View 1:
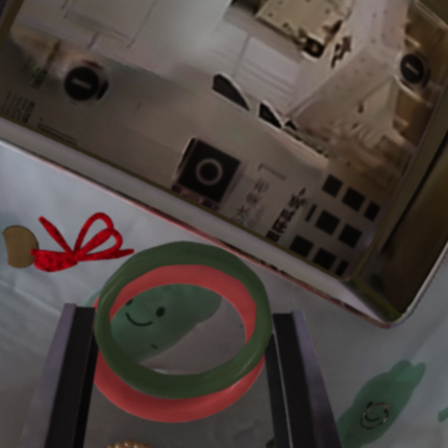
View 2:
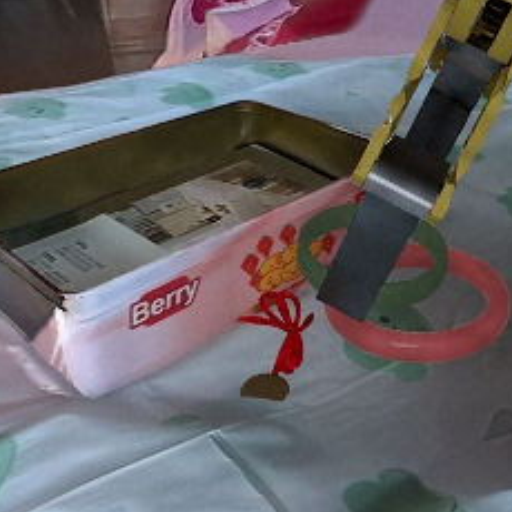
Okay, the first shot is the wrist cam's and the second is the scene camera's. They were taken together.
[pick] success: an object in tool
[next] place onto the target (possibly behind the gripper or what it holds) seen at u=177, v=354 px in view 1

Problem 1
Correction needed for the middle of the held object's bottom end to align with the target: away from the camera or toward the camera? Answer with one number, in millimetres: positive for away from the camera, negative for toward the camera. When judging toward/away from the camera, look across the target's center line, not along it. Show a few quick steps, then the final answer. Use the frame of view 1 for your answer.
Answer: View 1: leading end at (183, 317), target at (177, 354)
View 2: leading end at (370, 263), target at (416, 285)
Let g be the gap along the axis, d the offset away from view 1's camera, and s the offset to the right in view 1
s ≈ 4.6 mm
In view 1 it looks -14.5 mm out along the axis: 0.53 g + 0.85 d - 0.02 s = -14.5
In view 2 it looks 9.3 mm out along the axis: 0.84 g - 0.03 d + 0.54 s = 9.3
Solving: g = 7.3 mm, d = -21.5 mm
Answer: 21.5

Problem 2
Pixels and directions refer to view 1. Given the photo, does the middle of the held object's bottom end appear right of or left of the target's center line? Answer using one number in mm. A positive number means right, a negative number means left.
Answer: 4.6

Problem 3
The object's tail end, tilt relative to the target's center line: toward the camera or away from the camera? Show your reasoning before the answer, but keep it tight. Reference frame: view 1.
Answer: If it were straight, the object would be seen about 27° from end-on
It's seen about 34° from end-on
Its tail end leans 34 - 27 = 7° away from the camera, so its leading end points toward the camera
Answer: Away

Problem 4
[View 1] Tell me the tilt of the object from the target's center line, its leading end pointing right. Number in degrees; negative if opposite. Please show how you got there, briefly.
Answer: Leading end at (183, 317)
10 mm back along its center line: (183, 332)
If it were straight, that would be at (185, 329)
The difference has a component of 1.5 px left
At about 2.61 px/mm, that's 1.5 / 2.61 = 0.6 mm
Its tail end leans asin(0.6 / 10) = 3° that way, so its leading end points right
Answer: 3
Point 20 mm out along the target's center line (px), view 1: (180, 380)
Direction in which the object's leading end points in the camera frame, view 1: [0.04, -0.42, 0.91]
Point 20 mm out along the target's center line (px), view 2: (417, 247)
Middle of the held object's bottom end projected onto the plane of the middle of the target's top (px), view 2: (370, 277)
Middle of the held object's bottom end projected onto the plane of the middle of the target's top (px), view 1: (181, 309)

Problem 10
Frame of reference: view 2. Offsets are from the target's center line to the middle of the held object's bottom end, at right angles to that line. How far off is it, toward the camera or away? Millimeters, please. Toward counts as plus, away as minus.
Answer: -6.5 mm

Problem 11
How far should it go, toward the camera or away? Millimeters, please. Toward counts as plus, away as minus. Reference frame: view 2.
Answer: +6.5 mm
